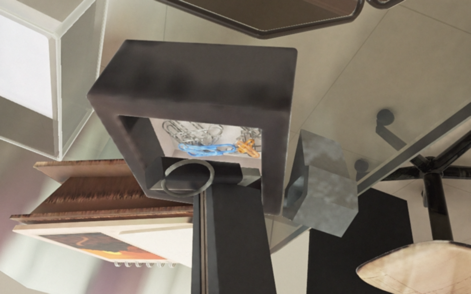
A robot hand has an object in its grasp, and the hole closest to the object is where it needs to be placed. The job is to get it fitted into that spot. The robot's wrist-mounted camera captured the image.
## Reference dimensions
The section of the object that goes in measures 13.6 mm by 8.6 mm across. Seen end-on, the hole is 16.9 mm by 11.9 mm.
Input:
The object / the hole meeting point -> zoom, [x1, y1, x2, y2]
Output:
[140, 70, 330, 260]
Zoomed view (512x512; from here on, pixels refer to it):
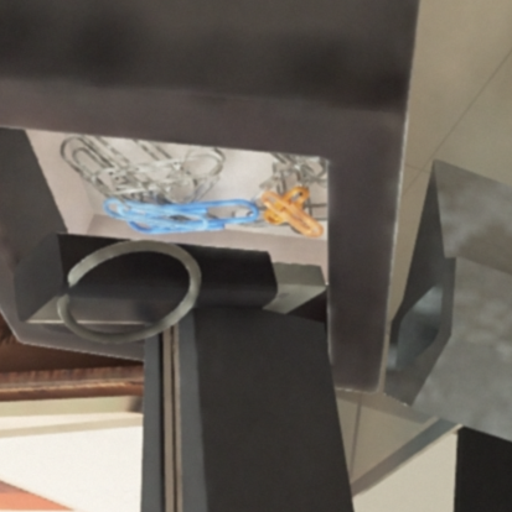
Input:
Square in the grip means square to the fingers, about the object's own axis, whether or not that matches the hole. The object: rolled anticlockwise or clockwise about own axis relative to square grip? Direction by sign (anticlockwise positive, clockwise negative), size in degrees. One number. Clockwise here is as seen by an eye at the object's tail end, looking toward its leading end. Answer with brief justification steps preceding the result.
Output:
Across its leading end, its midline runs from [297, 278] to [303, 303]
Square in the fingers, that would run from [297, 277] to [303, 303]
So it's rolled about 2° anticlockwise
Answer: 2
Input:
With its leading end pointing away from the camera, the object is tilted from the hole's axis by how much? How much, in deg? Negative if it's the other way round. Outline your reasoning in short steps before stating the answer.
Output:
If it were straight, the object would be seen about 78° from end-on
It's seen about 47° from end-on
Its tail end leans 78 - 47 = 31° nearer to the camera, so its leading end points further from the camera
Answer: 31
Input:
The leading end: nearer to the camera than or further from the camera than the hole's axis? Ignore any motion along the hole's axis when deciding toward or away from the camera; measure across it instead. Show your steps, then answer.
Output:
Leading end at [300, 290], hole at [418, 327]
Gap along the axis ≈ 22.4 mm
Pushed straight in, it lands at [422, 331]
Its miss has a component of 5.6 px nearer to the camera
Scale that way ≈ 2.1 px/mm
Offset = 5.6 / 2.1 = 2.7 mm
Answer: Nearer
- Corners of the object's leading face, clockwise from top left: [274, 291], [320, 263], [327, 289], [281, 316]
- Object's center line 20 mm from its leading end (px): [203, 285]
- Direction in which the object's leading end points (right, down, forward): [0.76, 0.10, 0.64]
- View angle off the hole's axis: 70°
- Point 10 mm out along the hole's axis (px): [365, 310]
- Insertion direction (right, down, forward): [0.94, 0.33, 0.13]
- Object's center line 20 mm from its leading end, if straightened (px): [186, 252]
